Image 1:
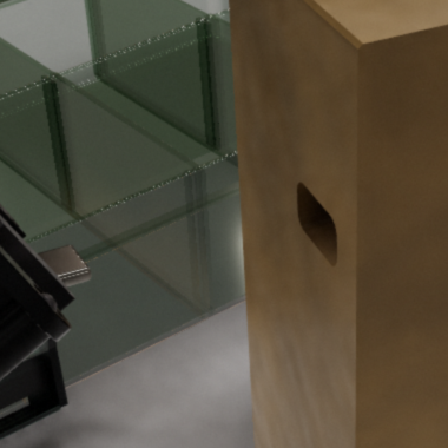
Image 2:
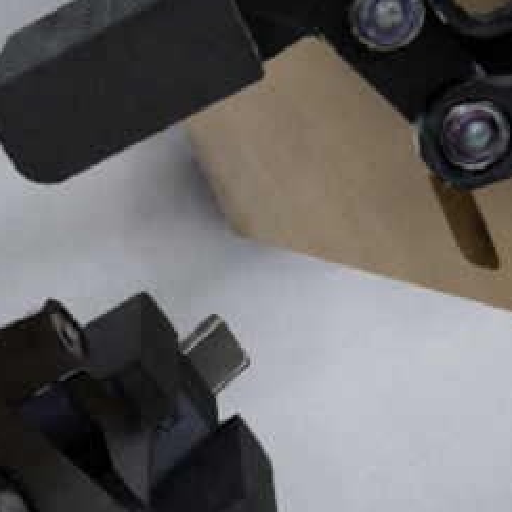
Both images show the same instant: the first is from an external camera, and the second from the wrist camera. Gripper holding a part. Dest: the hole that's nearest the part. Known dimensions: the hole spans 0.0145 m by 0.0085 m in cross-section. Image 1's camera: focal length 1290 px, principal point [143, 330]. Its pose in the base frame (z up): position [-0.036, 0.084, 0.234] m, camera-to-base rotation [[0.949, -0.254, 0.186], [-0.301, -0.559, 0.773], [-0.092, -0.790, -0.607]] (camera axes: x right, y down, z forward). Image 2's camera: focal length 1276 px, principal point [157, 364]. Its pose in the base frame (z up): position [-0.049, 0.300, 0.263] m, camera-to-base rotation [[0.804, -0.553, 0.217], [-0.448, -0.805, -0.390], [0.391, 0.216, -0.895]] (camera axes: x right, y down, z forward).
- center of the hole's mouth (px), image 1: [316, 223]
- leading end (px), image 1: [80, 261]
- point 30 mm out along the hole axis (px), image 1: [124, 273]
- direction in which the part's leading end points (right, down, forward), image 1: [0.91, -0.28, 0.31]
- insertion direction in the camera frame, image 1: [0.95, -0.25, 0.19]
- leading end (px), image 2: [232, 337]
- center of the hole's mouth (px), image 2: [464, 220]
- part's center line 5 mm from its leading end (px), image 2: [202, 365]
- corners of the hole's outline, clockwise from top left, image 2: [424, 168], [464, 173], [505, 272], [465, 263]
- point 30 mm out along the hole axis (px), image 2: [281, 349]
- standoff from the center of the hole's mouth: 35.1 mm
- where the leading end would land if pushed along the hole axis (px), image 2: [451, 185]
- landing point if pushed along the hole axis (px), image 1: [302, 205]
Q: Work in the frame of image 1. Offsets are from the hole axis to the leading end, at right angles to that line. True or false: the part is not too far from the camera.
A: False
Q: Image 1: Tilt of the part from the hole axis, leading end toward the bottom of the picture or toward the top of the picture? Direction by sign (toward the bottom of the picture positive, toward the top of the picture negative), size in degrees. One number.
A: -2
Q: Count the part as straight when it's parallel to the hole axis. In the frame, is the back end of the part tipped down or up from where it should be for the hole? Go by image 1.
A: down
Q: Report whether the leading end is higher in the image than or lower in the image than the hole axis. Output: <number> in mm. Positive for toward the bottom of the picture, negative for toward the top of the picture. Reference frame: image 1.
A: -3.2
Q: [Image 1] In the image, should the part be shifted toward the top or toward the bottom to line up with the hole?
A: Toward the bottom
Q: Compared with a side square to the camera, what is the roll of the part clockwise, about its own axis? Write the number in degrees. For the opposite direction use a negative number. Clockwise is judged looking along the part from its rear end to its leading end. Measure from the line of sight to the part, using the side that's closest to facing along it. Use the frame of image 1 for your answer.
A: 36
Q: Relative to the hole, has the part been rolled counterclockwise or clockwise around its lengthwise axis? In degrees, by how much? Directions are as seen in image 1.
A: clockwise, 1 deg
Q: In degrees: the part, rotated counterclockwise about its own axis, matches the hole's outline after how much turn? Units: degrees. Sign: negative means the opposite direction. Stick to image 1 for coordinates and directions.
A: 1
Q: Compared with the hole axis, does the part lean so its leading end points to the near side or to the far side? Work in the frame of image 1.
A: far side
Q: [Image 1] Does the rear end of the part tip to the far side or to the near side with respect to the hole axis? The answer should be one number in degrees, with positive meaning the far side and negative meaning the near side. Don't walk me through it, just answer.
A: -8
